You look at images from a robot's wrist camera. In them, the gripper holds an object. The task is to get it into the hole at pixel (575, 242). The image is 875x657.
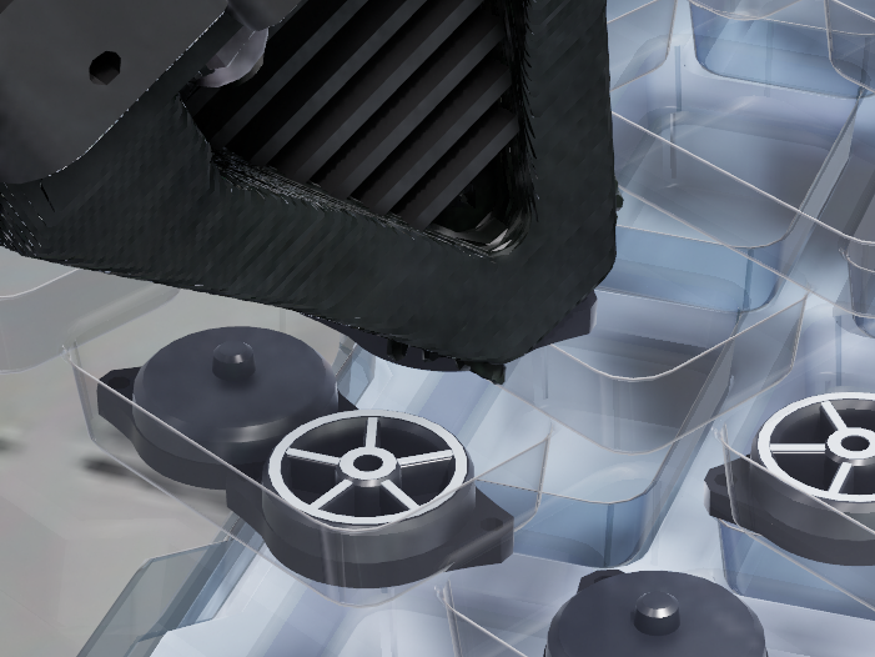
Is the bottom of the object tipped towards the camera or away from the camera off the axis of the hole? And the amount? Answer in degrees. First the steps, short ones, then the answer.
Bottom at (446, 313)
10 mm back along its center line: (449, 218)
If it were straight, that would be at (445, 219)
The difference has a component of 0.8 px away from the camera
At about 5.97 px/mm, that's 0.8 / 5.97 = 0.1 mm
Its back end leans asin(0.1 / 10) = 1° that way, so its bottom points towards the camera
Final answer: 1° towards
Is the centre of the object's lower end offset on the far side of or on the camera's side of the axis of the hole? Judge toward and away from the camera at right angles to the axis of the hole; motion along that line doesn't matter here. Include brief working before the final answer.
Bottom at (446, 313), hole at (575, 242)
Gap along the axis ≈ 3.2 mm
Pushed straight in, it lands at (447, 343)
Its miss has a component of 101.2 px towards the camera
Scale that way ≈ 5.89 px/mm
Offset = 101.2 / 5.89 = 17.2 mm
Final answer: Camera's side
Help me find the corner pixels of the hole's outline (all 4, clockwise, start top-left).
(321, 207), (524, 110), (834, 278), (632, 388)
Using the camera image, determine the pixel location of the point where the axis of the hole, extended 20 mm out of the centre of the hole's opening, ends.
(577, 57)
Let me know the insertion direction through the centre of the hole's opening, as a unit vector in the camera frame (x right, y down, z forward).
[-0.04, 0.82, 0.57]
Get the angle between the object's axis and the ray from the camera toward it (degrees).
58
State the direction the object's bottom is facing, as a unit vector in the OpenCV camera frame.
[-0.07, 0.83, 0.56]
